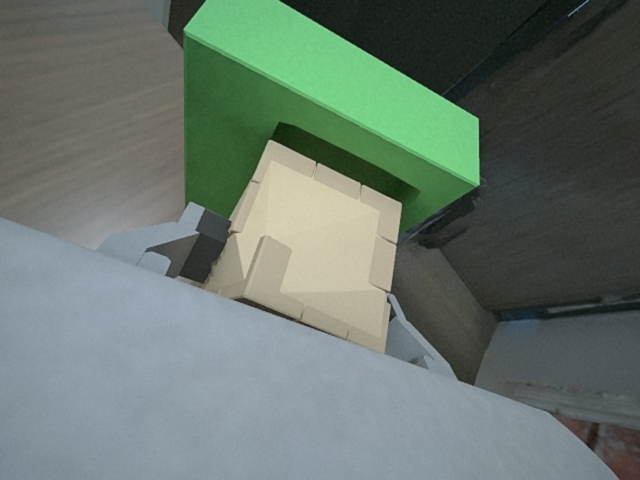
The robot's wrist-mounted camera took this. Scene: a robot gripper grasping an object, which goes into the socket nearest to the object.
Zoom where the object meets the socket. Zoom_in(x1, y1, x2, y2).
zoom_in(170, 40, 530, 400)
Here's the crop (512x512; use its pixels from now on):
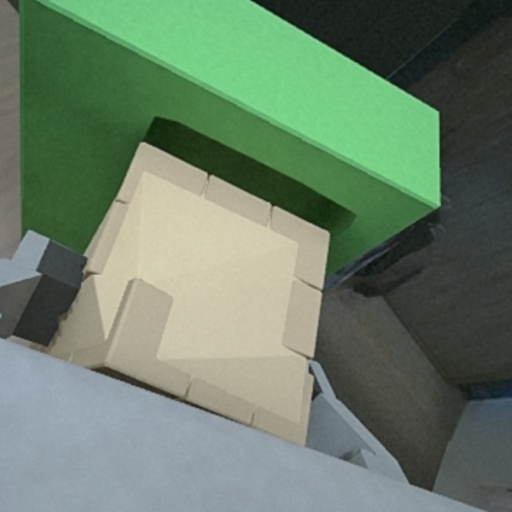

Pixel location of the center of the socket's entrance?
(218, 223)

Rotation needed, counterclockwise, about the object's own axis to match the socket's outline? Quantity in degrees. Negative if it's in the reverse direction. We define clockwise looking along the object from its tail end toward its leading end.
1

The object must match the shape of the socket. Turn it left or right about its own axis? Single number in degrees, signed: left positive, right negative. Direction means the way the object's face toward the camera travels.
1

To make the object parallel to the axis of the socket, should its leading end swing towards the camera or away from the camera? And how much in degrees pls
1 degree away

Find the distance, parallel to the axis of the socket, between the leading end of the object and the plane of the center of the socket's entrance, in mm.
2.8 mm

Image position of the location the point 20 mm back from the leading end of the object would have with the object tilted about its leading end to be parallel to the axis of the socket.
(186, 292)

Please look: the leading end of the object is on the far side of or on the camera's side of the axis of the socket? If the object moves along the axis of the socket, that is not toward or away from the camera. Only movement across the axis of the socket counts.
far side

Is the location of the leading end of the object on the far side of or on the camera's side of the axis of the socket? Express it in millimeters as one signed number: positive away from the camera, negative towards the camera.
4.4

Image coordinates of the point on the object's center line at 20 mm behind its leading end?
(185, 292)

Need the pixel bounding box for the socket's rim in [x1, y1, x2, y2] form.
[106, 108, 366, 293]

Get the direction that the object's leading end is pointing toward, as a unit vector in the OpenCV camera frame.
[0.23, -0.86, 0.45]

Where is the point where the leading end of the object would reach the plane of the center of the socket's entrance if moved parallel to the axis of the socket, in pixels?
(204, 228)

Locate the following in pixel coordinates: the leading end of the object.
(202, 235)
